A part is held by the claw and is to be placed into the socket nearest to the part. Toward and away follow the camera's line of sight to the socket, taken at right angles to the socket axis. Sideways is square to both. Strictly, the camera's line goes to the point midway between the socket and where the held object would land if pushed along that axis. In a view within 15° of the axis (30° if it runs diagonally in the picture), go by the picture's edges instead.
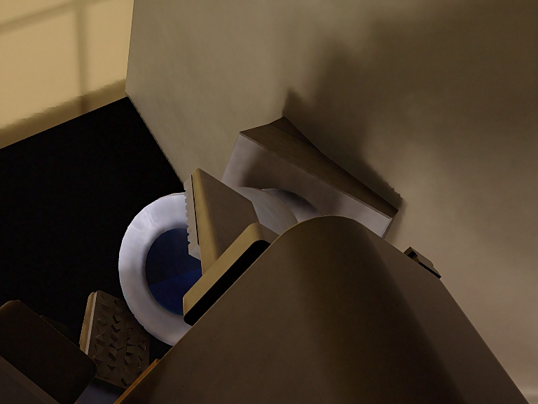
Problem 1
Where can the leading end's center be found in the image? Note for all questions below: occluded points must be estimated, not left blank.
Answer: x=245, y=250

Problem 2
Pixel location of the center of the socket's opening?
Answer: x=277, y=245

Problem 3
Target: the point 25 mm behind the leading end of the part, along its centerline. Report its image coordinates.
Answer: x=219, y=259

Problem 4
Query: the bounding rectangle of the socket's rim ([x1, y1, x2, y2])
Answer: [226, 188, 333, 300]

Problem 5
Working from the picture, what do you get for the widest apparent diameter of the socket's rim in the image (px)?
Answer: 118

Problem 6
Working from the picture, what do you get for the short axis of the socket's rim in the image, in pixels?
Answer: 100

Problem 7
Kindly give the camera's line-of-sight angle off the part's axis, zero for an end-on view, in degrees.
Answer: 25.5

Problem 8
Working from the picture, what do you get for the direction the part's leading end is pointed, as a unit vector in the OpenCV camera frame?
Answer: [0.37, -0.06, 0.93]

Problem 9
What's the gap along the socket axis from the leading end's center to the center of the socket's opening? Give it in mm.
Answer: 25.9 mm

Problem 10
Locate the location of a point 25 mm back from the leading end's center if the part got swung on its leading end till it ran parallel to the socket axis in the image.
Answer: x=216, y=270

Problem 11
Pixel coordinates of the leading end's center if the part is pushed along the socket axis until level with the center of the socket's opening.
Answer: x=270, y=233

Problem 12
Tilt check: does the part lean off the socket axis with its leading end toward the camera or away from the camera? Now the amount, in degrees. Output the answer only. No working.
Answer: 9.7° away

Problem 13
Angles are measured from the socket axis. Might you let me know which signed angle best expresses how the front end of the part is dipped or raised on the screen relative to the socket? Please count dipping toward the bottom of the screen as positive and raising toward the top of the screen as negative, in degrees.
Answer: +6.4°

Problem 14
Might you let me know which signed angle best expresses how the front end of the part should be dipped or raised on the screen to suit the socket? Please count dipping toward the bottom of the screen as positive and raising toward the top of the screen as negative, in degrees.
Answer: -6.4°

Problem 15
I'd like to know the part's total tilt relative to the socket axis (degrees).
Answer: 11.6
